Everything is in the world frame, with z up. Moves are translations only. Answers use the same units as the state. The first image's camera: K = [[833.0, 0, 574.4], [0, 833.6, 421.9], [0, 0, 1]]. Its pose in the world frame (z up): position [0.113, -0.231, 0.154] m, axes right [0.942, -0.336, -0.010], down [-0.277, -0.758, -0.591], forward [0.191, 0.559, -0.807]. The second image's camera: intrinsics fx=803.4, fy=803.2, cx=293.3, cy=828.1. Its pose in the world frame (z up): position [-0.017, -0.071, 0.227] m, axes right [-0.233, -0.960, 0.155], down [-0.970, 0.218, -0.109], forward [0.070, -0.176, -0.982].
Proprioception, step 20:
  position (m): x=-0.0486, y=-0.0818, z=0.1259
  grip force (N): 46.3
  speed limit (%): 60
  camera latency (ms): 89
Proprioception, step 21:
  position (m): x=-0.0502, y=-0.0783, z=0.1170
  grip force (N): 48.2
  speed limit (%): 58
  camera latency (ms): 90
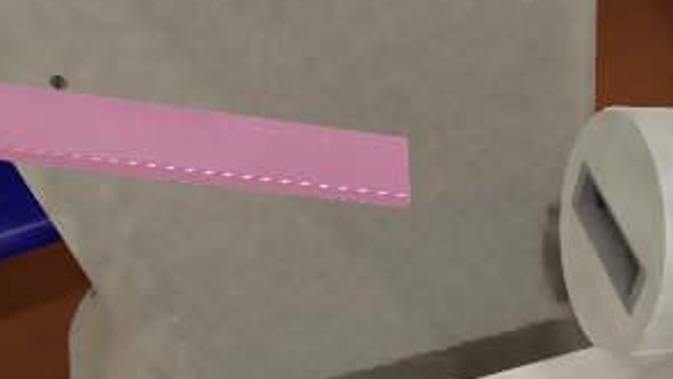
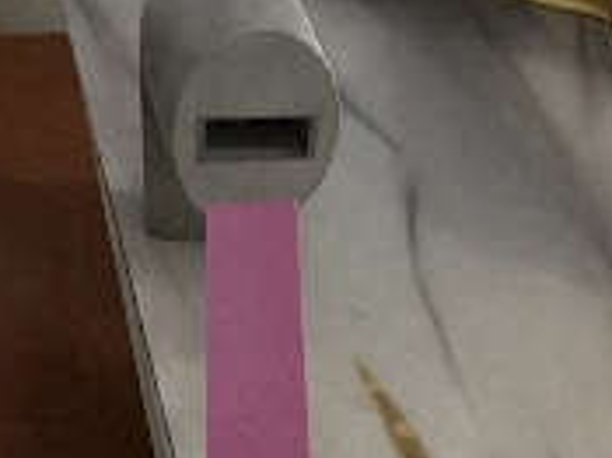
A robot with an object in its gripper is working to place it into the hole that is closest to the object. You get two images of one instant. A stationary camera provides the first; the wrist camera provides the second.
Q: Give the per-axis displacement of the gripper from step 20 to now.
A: x=-0.0016, y=0.0035, z=-0.0089
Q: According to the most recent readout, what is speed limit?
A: 58%
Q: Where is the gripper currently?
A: x=-0.0502, y=-0.0783, z=0.1170
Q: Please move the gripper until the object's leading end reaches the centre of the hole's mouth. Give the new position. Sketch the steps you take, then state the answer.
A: Now at x=-0.0502, y=-0.0783, z=0.1170
Move by x=0.0292, y=-0.0097, z=-0.0138
x: -0.0502 + 0.0292 = -0.0210
y: -0.0783 - 0.0097 = -0.0880
z: 0.1170 - 0.0138 = 0.1032
=> x=-0.0210, y=-0.0880, z=0.1032
